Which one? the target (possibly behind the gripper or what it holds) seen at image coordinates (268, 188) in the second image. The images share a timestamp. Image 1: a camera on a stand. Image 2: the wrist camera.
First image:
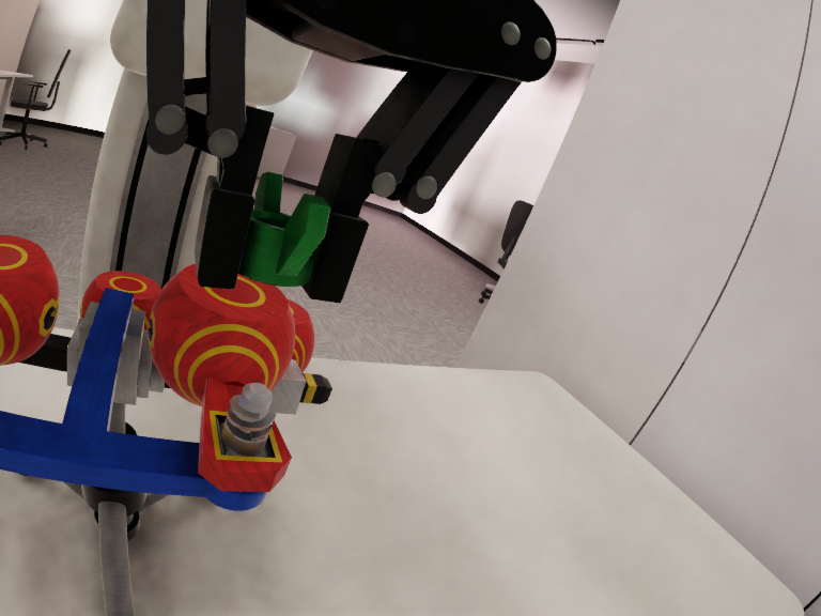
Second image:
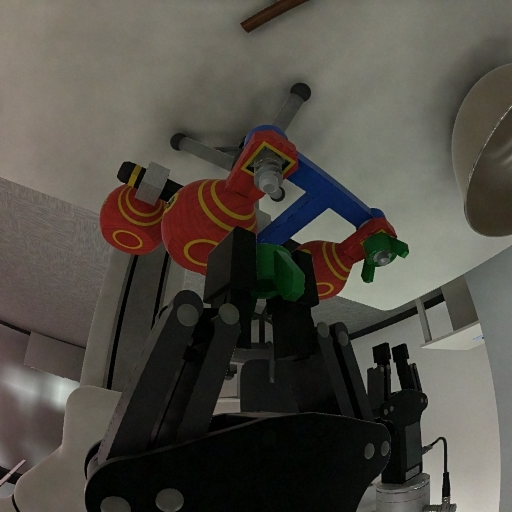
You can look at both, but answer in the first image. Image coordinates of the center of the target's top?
x=258, y=388
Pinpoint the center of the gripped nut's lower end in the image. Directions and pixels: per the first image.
x=269, y=271
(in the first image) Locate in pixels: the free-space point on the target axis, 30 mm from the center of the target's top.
x=296, y=263
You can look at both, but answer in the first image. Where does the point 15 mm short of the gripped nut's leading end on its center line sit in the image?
x=286, y=201
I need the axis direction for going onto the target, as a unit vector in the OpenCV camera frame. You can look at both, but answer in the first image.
[-0.39, 0.87, 0.31]
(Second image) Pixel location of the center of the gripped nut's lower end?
x=263, y=257
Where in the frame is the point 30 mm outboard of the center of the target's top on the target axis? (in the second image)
x=272, y=258
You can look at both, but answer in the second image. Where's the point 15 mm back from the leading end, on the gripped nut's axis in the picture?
x=264, y=301
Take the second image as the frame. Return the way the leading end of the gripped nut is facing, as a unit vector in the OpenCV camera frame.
[-0.01, -0.87, 0.50]
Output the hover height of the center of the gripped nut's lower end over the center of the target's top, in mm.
25 mm
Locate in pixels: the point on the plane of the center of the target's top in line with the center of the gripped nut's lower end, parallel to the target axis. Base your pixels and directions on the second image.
x=262, y=203
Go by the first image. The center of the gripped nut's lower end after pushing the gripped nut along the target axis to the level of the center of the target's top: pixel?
x=242, y=367
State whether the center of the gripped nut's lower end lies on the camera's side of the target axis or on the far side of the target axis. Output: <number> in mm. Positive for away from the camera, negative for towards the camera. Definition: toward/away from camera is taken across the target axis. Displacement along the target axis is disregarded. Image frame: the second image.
8
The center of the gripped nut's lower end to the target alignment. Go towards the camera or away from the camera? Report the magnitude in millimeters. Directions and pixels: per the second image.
Towards, 8 mm
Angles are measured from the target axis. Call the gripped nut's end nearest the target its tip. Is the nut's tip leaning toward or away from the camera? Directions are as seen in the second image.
It's leaning toward the camera.
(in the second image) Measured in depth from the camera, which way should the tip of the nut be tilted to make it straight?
Away from the camera
